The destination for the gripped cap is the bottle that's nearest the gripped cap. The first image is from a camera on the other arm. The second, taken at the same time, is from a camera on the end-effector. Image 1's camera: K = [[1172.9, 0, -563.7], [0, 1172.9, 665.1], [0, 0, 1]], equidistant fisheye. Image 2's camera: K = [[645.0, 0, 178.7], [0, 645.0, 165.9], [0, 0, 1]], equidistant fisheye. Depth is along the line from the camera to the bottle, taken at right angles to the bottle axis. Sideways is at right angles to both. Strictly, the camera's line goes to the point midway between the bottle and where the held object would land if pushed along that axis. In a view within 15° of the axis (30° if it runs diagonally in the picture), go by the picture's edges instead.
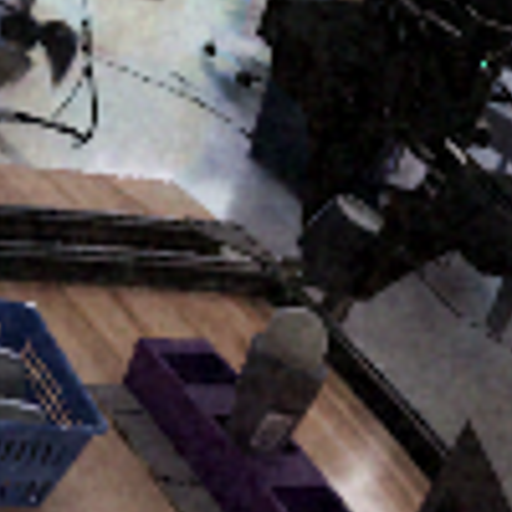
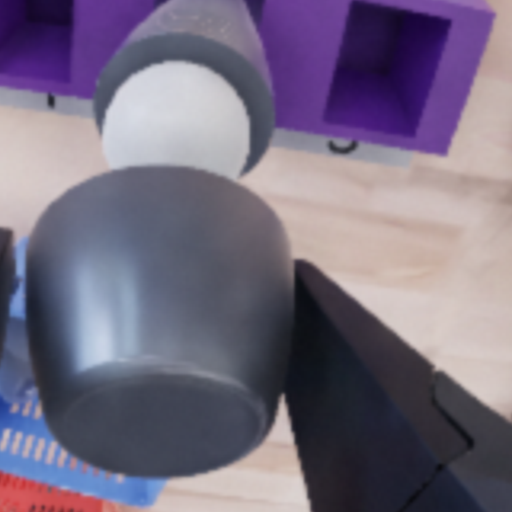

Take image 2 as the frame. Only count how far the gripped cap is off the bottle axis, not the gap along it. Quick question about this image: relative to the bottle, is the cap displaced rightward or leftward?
It's displaced rightward.
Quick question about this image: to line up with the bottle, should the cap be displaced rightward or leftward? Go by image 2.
It should be displaced leftward.
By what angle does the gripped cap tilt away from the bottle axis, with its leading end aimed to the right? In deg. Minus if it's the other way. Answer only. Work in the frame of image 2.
-9
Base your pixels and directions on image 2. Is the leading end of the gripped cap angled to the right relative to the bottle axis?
no
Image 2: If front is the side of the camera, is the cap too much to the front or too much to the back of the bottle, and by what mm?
Too much to the front, 3.2 mm.
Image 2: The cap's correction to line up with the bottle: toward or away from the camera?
Away
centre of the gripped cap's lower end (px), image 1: (335, 263)
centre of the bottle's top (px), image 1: (307, 312)
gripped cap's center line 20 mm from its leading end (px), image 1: (352, 232)
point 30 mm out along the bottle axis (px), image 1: (327, 261)
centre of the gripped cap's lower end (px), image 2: (159, 272)
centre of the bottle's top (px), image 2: (165, 178)
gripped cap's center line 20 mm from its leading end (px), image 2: (160, 367)
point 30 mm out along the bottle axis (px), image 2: (141, 279)
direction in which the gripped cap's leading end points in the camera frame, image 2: [-0.03, -0.58, 0.81]
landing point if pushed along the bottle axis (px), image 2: (180, 168)
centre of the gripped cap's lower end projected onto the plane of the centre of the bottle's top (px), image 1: (314, 316)
